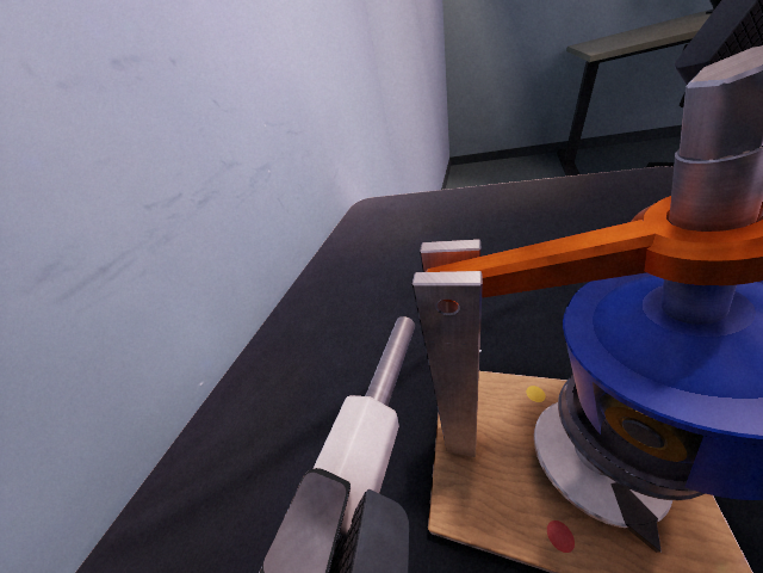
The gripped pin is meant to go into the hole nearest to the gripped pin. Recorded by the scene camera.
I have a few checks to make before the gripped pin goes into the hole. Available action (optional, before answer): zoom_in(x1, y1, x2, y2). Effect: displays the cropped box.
zoom_in(360, 270, 510, 420)
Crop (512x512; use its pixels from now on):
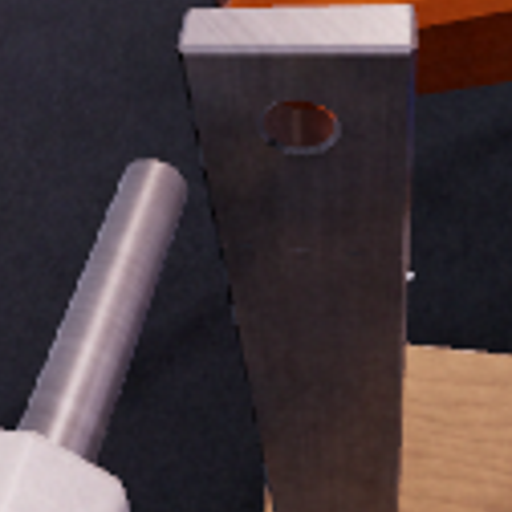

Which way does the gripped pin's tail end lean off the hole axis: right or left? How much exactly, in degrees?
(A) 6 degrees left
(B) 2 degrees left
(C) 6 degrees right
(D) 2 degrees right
A

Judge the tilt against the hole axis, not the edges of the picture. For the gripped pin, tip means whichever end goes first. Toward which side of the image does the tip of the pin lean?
Right

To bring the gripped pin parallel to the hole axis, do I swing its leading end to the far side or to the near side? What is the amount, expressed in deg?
1 degree to the near side

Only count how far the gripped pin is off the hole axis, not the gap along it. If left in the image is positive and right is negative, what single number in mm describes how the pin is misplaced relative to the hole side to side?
+11.7 mm

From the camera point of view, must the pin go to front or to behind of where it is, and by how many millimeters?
To front, 2.4 mm

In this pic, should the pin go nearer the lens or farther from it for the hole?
Nearer

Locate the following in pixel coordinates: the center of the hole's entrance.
(298, 127)

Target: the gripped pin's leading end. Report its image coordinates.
(159, 175)

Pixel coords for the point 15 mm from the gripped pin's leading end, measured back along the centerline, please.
(106, 314)

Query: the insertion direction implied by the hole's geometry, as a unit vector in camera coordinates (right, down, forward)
[0.25, -0.69, 0.68]

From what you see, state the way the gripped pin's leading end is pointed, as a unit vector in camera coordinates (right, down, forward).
[0.35, -0.65, 0.67]

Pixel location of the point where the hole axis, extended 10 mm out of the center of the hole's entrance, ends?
(289, 214)

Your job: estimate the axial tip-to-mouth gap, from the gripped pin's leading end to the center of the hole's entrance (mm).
6.7

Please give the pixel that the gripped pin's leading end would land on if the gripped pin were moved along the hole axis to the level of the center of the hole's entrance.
(171, 121)
